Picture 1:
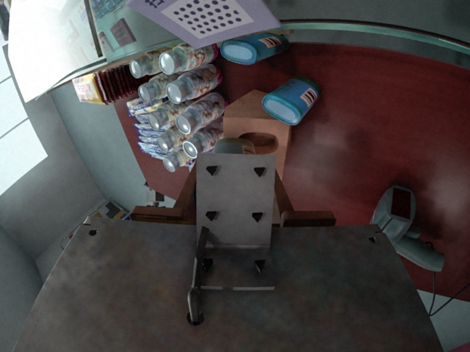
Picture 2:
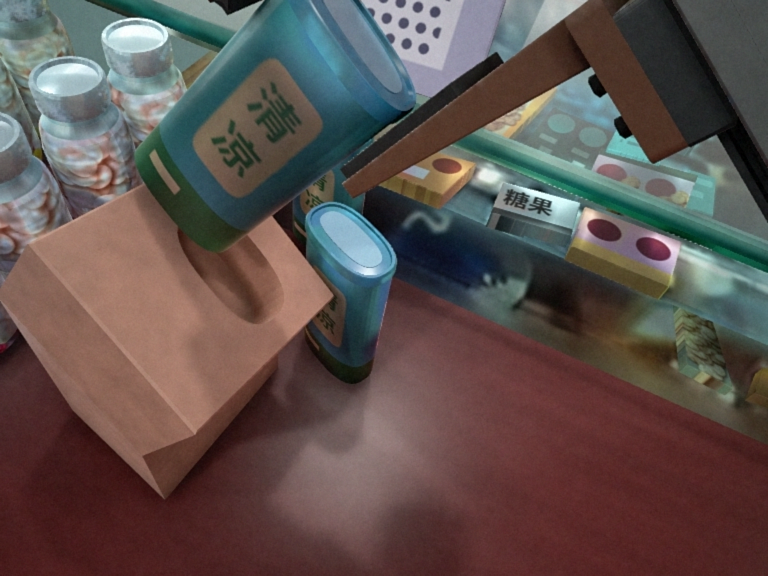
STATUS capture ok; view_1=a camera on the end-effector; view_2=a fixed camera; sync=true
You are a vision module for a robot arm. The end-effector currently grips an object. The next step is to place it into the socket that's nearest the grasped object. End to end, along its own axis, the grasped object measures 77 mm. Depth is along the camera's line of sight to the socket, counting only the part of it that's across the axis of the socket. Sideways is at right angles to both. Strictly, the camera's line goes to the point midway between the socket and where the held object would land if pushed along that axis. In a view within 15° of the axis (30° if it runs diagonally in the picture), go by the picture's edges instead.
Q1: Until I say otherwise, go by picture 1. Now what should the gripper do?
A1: Tilt the object's tail end 5° away from the camera, pivoting on its leading end. Move the object 24.4 mm right. Then slide it straight in.
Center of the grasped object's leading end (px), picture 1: (233, 148)
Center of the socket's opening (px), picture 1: (258, 143)
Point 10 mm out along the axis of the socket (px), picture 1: (258, 147)
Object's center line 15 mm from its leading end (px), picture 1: (233, 153)
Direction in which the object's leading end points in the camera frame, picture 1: [0.00, -0.44, 0.90]
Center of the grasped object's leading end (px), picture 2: (188, 196)
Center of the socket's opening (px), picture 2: (233, 265)
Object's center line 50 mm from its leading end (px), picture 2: (287, 102)
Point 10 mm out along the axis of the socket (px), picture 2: (248, 253)
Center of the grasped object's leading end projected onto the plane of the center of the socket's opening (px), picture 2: (177, 207)
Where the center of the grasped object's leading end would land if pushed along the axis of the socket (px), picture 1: (234, 144)
